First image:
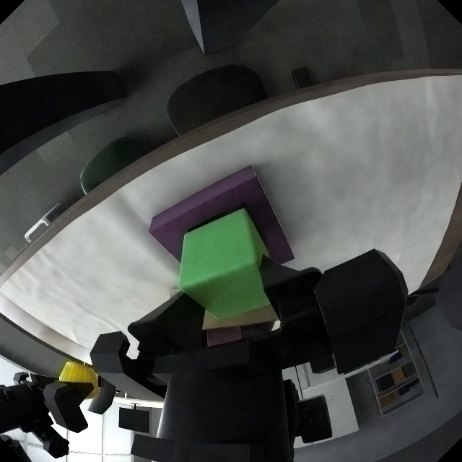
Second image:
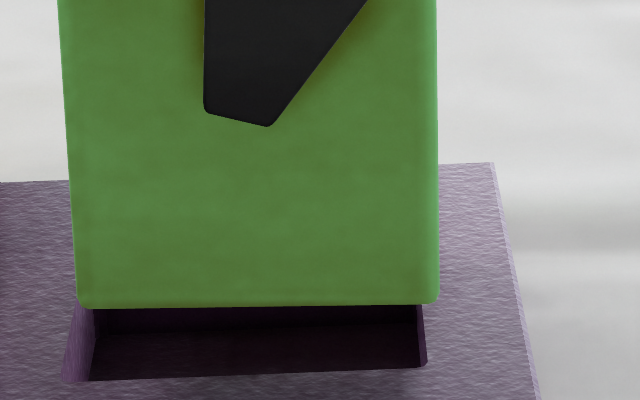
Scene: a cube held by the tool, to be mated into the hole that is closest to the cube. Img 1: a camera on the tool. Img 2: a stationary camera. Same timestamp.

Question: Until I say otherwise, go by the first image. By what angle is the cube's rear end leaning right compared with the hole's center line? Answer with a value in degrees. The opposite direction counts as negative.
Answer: -1
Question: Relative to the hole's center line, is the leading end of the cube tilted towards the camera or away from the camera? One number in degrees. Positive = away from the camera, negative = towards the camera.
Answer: 1
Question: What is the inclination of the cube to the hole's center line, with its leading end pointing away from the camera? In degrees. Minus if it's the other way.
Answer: 1
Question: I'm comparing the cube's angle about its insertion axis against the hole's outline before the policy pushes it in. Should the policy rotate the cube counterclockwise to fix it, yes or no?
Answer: Yes.
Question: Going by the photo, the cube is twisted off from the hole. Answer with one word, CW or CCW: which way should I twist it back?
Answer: CCW
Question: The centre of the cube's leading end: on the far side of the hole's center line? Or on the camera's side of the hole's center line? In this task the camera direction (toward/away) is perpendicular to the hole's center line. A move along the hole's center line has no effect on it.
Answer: camera's side
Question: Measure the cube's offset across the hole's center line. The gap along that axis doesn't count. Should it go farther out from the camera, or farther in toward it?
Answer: Farther out from the camera, 2.9 mm.
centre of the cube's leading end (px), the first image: (228, 242)
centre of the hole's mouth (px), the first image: (230, 237)
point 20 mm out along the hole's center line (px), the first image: (232, 252)
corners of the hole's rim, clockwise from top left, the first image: (186, 230), (245, 201), (269, 243), (218, 265)
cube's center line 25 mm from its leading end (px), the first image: (230, 262)
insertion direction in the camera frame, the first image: [-0.10, -0.65, 0.76]
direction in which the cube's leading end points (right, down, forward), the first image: [-0.08, -0.64, 0.76]
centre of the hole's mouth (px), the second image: (247, 300)
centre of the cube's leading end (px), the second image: (266, 244)
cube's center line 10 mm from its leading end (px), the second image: (264, 191)
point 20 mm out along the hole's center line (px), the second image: (241, 194)
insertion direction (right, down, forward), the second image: [0.04, 0.93, 0.36]
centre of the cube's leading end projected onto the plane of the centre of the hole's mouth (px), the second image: (269, 295)
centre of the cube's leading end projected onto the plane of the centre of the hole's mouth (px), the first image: (227, 235)
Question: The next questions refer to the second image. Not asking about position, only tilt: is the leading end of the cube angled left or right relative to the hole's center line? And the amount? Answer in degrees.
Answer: 1° left
